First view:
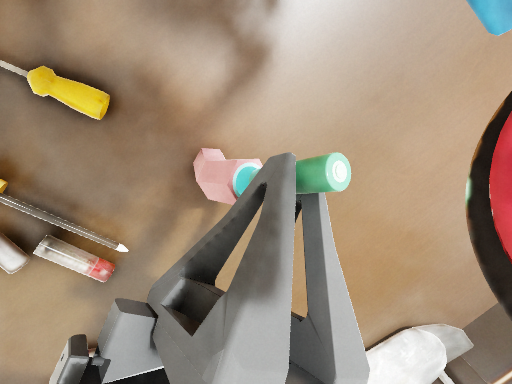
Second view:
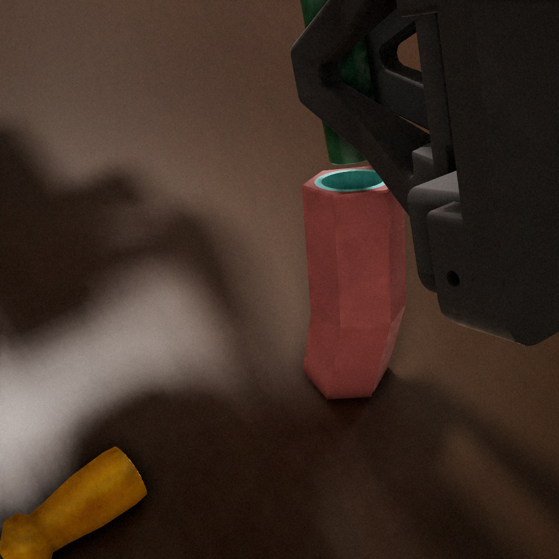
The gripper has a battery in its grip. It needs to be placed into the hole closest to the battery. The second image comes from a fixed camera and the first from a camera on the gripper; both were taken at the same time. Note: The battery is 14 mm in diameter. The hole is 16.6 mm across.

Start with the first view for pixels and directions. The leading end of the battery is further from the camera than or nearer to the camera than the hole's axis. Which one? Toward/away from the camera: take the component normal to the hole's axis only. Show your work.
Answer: The first view: leading end at [259, 182], hole at [249, 182]
The second view: leading end at [356, 158], hole at [352, 179]
Let g be the gap along the axis, d the offset away from the first view's camera, and s the offset downward in the first view
s ≈ -0.3 mm
In the first view it looks 5.0 mm out along the axis: 0.55 g + 0.83 d = 5.0
In the second view it looks 5.6 mm out along the axis: 0.96 g + 0.24 d - 0.15 s = 5.6
Solving: g = 5.1 mm, d = 2.6 mm
So: further
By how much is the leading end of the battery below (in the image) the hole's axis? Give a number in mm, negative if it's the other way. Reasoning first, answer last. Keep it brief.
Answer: Leading end at [259, 182], hole at [249, 182]
Gap along the axis ≈ 5.1 mm
Pushed straight in, it lands at [253, 182]
Its miss has a component of 0.5 px toward the top of the picture
Scale that way ≈ 1.93 px/mm
Offset = 0.5 / 1.93 = 0.3 mm
So: -0.3
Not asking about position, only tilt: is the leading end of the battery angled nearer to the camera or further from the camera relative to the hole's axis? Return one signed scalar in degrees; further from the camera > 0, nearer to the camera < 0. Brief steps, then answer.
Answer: Leading end at [259, 182]
50 mm back along its center line: [341, 171]
If it were straight, that would be at [341, 190]
The difference has a component of 1.4 px nearer to the camera
At about 1.81 px/mm, that's 1.4 / 1.81 = 0.8 mm
Its rear end leans asin(0.8 / 50) = 1° that way, so its leading end points further from the camera
So: 1
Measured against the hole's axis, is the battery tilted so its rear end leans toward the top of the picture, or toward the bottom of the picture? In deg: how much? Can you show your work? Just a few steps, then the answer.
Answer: Leading end at [259, 182]
50 mm back along its center line: [341, 171]
If it were straight, that would be at [341, 190]
The difference has a component of 18.7 px toward the top of the picture
At about 2.84 px/mm, that's 18.7 / 2.84 = 6.6 mm
Its rear end leans asin(6.6 / 50) = 8° that way, so its leading end points toward the bottom of the picture
So: 8° up
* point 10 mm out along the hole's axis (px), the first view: [261, 183]
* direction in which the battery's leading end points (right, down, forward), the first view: [-0.57, 0.05, 0.82]
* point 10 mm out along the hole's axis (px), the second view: [351, 142]
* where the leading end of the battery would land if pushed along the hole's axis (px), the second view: [356, 177]
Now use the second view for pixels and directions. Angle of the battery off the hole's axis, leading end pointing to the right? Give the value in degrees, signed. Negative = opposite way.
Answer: 7
